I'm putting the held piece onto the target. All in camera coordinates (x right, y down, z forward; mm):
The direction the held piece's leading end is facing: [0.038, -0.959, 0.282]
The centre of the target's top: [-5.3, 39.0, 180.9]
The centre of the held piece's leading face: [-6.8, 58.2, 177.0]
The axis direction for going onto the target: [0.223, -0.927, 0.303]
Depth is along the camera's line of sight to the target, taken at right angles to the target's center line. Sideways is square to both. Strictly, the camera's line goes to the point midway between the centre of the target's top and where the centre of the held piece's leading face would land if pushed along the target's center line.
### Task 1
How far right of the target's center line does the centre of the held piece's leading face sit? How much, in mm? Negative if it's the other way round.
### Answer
3.0
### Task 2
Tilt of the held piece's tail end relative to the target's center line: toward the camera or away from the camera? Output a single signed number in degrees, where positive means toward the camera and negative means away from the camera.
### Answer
-1
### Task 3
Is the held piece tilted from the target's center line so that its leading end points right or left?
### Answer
left
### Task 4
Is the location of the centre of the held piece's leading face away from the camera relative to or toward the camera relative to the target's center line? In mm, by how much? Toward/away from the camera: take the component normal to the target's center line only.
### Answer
away, 2.2 mm
